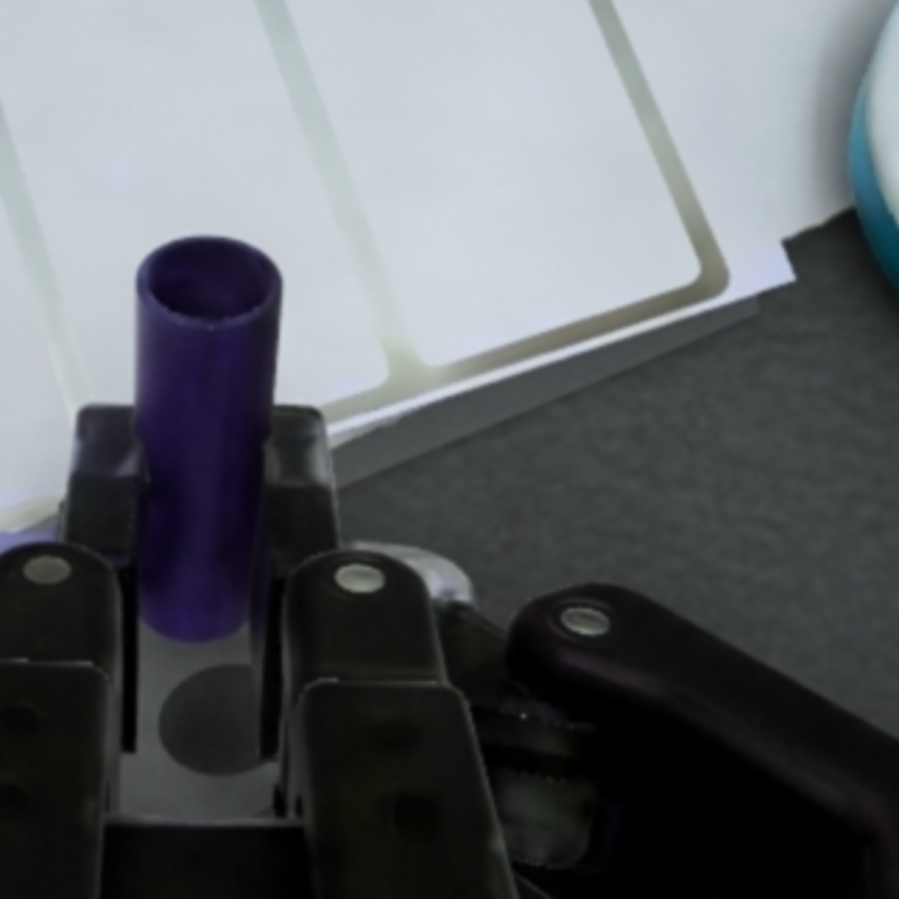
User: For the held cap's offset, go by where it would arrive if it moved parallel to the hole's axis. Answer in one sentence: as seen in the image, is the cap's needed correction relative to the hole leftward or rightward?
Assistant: Its needed correction is rightward.
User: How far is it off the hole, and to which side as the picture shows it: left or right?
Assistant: 0.8 mm to the left
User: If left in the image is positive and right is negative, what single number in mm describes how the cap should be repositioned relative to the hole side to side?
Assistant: -0.8 mm
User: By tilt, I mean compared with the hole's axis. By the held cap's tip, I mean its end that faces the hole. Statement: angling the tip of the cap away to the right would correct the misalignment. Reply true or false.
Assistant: true
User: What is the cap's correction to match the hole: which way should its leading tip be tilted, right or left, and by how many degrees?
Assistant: Right, 10 degrees
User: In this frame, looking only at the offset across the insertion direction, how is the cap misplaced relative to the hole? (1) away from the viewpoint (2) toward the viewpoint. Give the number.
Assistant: 1
